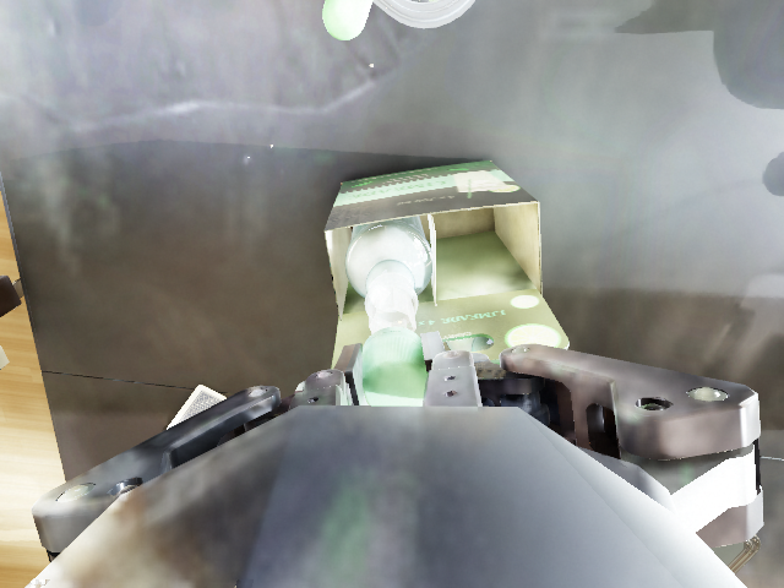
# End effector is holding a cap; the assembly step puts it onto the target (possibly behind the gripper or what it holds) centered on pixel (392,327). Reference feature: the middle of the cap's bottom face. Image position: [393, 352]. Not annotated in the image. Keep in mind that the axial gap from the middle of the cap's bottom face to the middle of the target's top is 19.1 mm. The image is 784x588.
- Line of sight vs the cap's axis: 35.1°
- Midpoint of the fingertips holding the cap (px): [395, 363]
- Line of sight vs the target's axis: 31.8°
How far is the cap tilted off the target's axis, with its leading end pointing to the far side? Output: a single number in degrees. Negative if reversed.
0.0
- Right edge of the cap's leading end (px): [424, 350]
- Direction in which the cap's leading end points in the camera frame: [-0.05, -0.46, 0.89]
